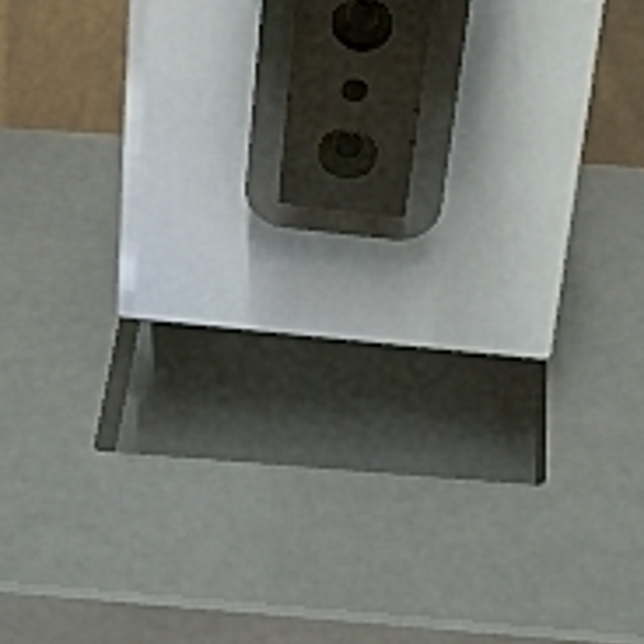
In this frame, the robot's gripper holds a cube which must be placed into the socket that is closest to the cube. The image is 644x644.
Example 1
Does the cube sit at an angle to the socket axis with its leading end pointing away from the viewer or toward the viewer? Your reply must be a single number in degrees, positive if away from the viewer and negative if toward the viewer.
-3.2
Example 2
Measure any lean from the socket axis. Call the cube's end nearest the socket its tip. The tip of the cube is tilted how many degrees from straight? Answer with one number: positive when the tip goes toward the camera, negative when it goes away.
+3.2°
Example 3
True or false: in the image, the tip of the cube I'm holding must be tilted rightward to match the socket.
True
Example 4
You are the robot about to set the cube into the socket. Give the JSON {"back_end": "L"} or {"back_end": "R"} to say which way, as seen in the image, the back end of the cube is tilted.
{"back_end": "R"}
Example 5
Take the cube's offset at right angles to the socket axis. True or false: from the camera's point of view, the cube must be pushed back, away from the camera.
False
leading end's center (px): (345, 217)
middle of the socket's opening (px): (332, 322)
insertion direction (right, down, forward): [0.03, 0.77, 0.64]
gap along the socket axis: 8 mm
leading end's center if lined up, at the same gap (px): (335, 270)
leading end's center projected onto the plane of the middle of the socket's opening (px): (342, 268)
